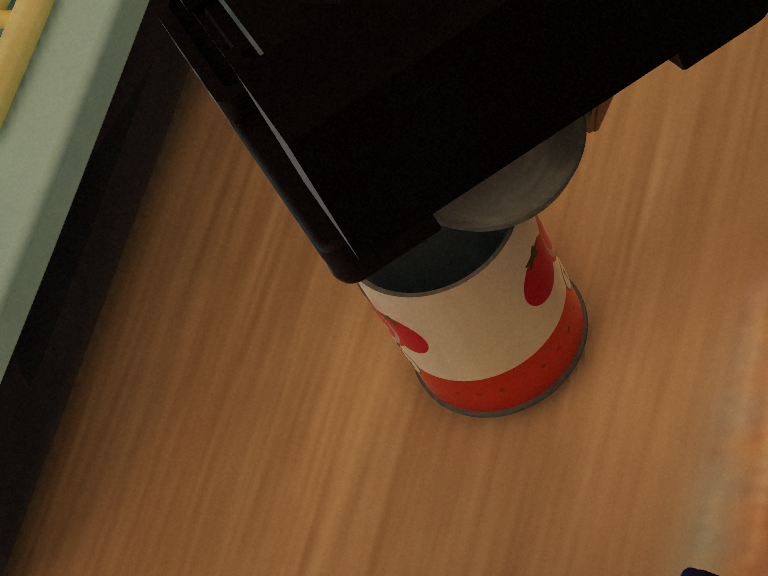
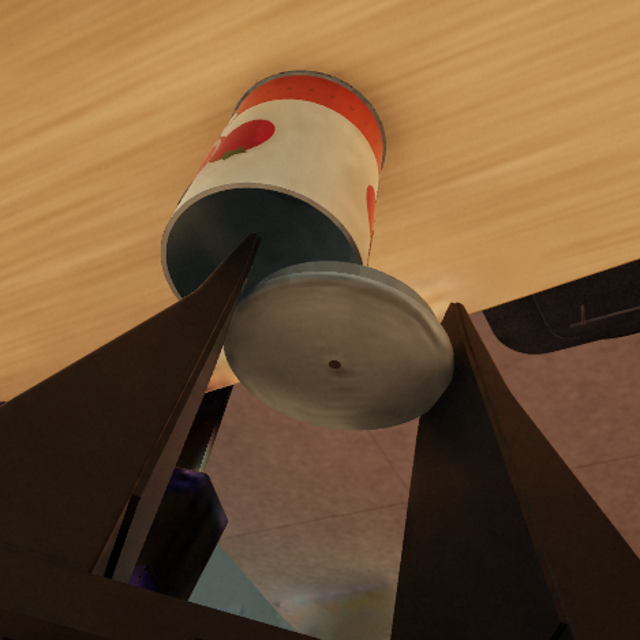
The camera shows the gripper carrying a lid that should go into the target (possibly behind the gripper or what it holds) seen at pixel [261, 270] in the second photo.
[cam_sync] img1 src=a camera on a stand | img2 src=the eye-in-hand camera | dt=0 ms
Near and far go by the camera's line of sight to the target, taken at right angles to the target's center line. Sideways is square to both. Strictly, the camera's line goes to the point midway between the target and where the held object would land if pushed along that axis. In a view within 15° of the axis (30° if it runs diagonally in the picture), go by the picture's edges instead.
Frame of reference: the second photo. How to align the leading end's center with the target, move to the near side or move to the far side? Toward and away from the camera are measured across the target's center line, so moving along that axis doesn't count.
near side
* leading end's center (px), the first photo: (492, 153)
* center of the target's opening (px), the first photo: (428, 216)
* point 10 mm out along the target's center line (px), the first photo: (414, 192)
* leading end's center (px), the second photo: (341, 332)
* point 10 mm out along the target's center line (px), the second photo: (249, 303)
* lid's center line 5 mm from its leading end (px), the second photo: (337, 353)
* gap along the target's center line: 7.7 mm
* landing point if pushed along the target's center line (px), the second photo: (345, 305)
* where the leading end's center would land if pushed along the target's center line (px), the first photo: (502, 172)
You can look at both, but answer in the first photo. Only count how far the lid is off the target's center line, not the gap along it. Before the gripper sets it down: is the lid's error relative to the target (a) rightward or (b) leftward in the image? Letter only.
a
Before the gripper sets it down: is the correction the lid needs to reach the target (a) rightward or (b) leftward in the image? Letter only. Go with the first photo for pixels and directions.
b
